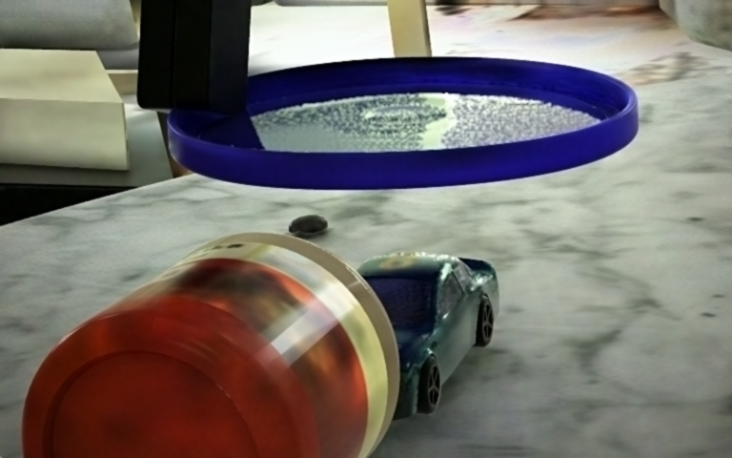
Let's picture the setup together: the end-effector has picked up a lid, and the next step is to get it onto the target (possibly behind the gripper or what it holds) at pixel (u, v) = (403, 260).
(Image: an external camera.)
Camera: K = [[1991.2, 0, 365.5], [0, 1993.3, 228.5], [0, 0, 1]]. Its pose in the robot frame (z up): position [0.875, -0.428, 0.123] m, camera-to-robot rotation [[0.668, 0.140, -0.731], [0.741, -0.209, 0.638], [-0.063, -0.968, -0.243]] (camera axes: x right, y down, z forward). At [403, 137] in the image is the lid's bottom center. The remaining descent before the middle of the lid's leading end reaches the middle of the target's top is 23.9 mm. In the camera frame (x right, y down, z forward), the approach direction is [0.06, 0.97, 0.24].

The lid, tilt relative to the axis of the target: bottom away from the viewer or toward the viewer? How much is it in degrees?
Away, 1.4°

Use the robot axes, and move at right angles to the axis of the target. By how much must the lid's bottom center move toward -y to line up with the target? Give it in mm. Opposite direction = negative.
+0.4

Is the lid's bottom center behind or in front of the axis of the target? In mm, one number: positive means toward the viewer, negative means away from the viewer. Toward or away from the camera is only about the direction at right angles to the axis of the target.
+1.0

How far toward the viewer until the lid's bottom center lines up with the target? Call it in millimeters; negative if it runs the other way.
-1.0

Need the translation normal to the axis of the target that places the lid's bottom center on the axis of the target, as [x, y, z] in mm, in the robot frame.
[-1.7, -0.4, 0.0]

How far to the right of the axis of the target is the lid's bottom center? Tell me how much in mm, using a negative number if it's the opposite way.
+1.4

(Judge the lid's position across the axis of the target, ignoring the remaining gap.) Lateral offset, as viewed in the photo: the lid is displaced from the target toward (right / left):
Right

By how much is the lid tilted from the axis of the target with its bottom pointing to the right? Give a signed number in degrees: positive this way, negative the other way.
-0.9

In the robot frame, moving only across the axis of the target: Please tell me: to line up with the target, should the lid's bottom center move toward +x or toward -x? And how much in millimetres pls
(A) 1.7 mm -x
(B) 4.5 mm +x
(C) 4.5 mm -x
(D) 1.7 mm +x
A

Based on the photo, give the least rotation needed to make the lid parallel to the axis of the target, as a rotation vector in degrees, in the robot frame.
[0, -2, 0]
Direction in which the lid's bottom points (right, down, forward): [0.05, 0.96, 0.27]
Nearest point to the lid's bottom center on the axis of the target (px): [395, 137]
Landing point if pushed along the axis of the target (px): [410, 261]
